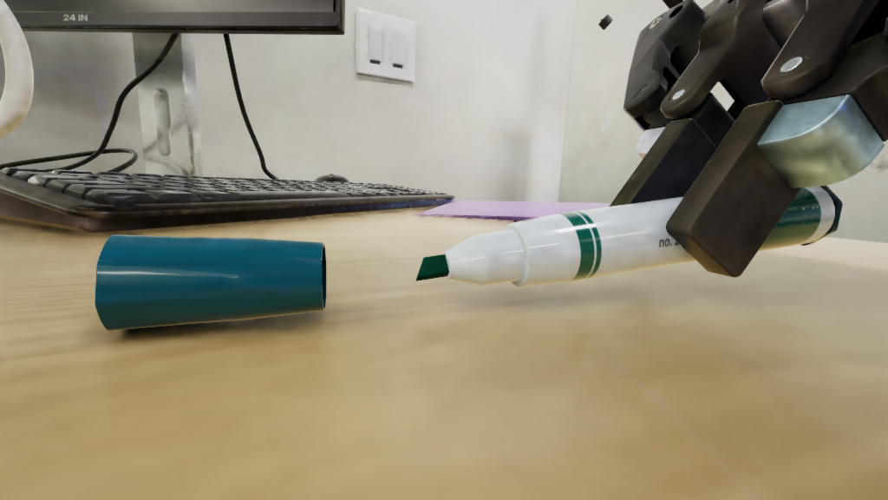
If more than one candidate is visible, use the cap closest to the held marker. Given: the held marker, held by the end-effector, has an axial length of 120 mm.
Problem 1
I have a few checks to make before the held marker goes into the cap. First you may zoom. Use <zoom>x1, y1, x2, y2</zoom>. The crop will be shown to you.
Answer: <zoom>270, 150, 580, 460</zoom>
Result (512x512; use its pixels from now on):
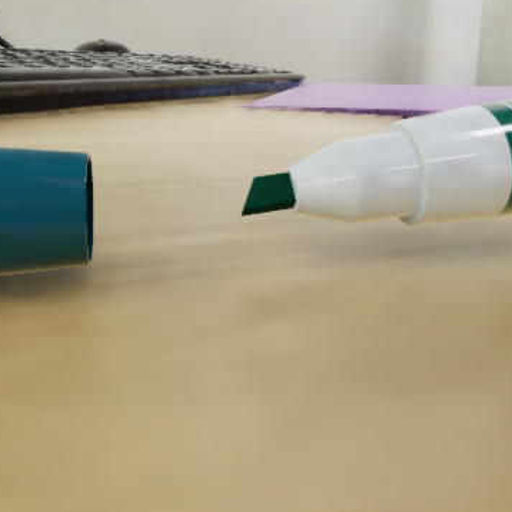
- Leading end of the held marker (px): (239, 204)
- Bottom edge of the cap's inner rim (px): (90, 261)
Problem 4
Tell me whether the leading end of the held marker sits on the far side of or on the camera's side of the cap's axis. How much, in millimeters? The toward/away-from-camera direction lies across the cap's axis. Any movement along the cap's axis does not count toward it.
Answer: Hard to tell from this view: probably between 6 mm to the camera's side and 6 mm to the far side. I'd look again from closer, or from another side.
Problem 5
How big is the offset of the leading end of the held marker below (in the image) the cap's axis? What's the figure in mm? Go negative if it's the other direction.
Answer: 0
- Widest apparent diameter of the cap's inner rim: 106 px
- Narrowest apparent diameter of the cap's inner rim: 7 px
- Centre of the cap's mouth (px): (89, 208)
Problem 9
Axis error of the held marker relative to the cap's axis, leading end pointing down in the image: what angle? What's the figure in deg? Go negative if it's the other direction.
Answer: 7
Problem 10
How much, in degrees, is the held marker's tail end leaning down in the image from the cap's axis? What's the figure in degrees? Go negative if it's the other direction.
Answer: -7
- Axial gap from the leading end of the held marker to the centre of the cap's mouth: 19 mm
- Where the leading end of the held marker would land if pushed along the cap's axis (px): (91, 208)
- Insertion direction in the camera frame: [-0.97, 0.01, -0.24]
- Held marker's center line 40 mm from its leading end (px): (496, 165)
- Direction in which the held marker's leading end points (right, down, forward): [-0.96, 0.13, -0.24]
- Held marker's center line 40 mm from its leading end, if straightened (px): (497, 197)
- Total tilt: 7°
